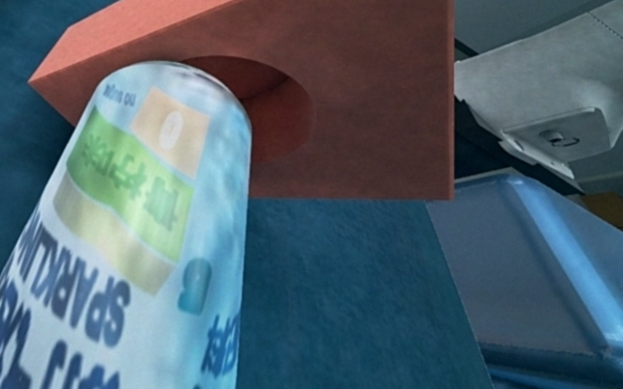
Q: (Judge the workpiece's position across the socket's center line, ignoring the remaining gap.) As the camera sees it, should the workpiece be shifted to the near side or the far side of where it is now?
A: the far side
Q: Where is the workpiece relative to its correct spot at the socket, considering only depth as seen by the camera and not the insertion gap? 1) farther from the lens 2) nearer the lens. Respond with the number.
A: 2
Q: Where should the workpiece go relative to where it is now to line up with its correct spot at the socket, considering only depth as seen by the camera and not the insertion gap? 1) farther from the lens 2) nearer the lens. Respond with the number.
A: 1
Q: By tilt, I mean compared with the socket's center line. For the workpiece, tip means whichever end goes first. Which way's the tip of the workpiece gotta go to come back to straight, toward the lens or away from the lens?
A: Away
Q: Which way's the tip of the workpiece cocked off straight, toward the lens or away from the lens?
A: Toward
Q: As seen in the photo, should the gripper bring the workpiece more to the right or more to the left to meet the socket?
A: It should bring it more to the right.
